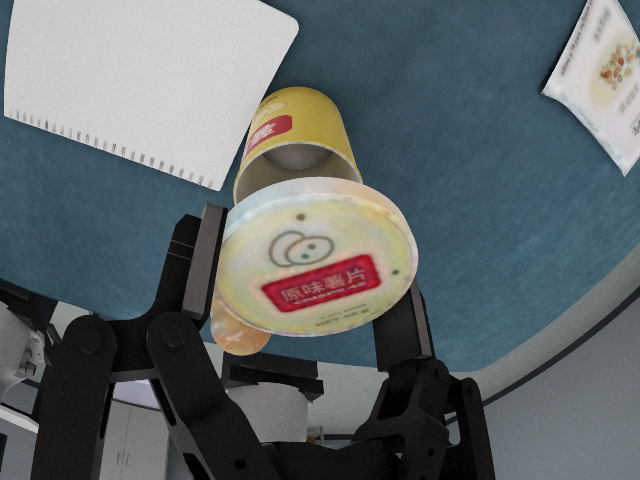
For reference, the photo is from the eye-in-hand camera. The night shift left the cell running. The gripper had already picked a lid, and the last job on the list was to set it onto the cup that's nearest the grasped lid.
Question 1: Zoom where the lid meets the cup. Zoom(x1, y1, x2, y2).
zoom(250, 30, 590, 370)
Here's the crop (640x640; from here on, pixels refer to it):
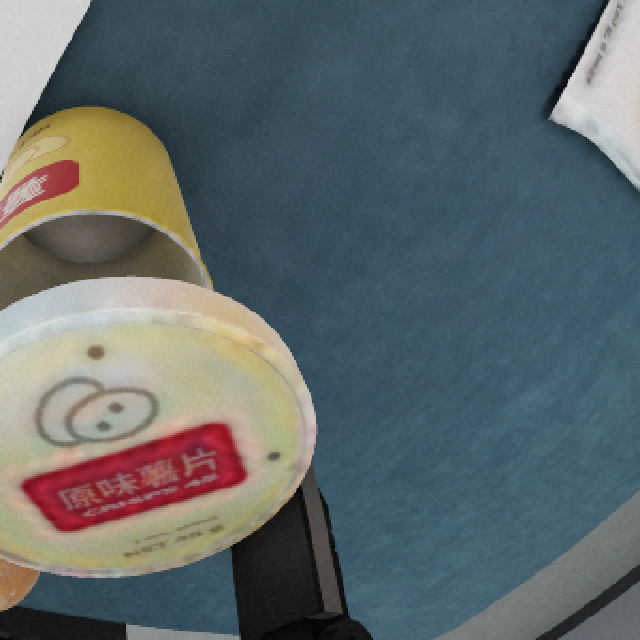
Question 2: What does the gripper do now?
Shift the lid 4 mm to the left and 15 mm further from the camera. Then push it straight on.
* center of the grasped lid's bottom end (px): (118, 439)
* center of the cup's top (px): (91, 319)
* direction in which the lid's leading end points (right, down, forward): [-0.10, -0.68, 0.73]
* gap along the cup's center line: 57 mm
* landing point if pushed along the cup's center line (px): (106, 272)
